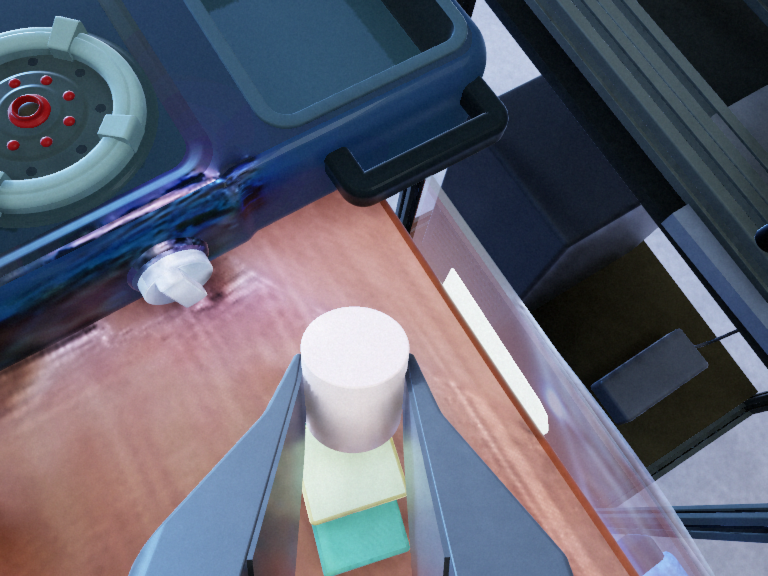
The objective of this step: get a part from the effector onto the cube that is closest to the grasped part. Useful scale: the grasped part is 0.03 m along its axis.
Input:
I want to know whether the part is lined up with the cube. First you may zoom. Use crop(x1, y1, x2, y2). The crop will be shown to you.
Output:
crop(210, 186, 600, 576)
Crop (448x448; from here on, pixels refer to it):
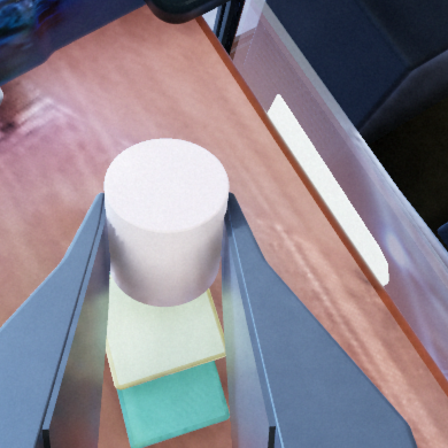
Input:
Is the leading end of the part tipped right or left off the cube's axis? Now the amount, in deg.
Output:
Right, 0.9 degrees
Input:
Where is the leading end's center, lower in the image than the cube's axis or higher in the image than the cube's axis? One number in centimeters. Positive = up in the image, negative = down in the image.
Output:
1.4
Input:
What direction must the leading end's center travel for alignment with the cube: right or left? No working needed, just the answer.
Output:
Left
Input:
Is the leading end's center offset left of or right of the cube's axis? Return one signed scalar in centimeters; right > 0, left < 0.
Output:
0.1
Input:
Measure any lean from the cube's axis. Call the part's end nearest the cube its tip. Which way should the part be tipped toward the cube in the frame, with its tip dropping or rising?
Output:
rising
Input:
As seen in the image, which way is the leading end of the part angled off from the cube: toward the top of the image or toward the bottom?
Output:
bottom
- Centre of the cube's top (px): (158, 317)
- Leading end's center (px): (164, 259)
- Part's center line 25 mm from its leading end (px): (166, 195)
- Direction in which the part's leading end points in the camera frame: [-0.06, 0.73, 0.68]
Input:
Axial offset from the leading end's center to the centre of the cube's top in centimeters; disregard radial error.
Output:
Can't tell exactly when looking along the axis: about 0 to 1.8 cm. A side view would help.
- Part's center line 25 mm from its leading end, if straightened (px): (167, 241)
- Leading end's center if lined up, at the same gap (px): (159, 314)
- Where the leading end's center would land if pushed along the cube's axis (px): (163, 265)
